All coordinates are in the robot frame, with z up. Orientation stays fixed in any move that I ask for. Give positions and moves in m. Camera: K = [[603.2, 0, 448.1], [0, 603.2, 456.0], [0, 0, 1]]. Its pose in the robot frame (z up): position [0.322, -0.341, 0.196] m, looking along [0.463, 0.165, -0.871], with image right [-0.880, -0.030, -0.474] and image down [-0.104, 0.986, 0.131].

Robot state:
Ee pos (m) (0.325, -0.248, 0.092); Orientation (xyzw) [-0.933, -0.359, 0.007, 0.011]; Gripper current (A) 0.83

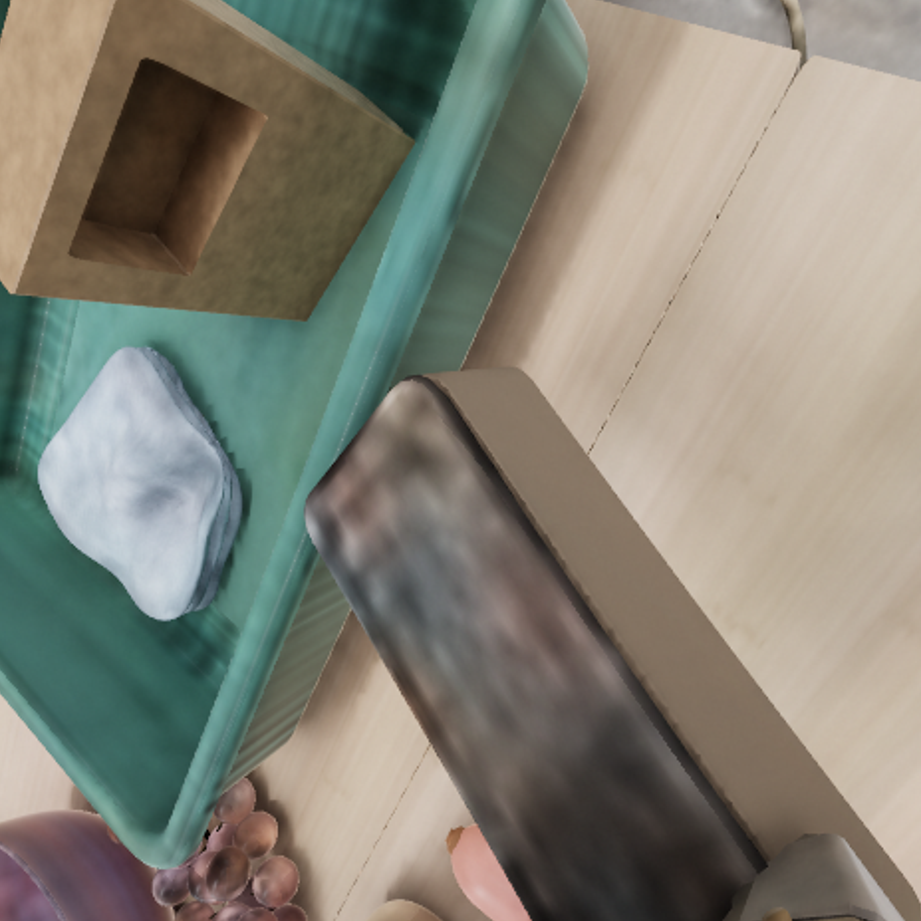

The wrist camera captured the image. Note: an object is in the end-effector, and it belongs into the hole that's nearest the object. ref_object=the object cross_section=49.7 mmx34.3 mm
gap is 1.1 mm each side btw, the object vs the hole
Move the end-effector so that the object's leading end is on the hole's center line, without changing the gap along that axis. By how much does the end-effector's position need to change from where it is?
(0.000, 0.000, 0.001)
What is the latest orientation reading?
[-0.933, -0.359, 0.007, 0.011]
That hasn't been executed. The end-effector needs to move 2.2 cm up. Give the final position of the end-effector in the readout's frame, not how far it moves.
(0.325, -0.248, 0.114)
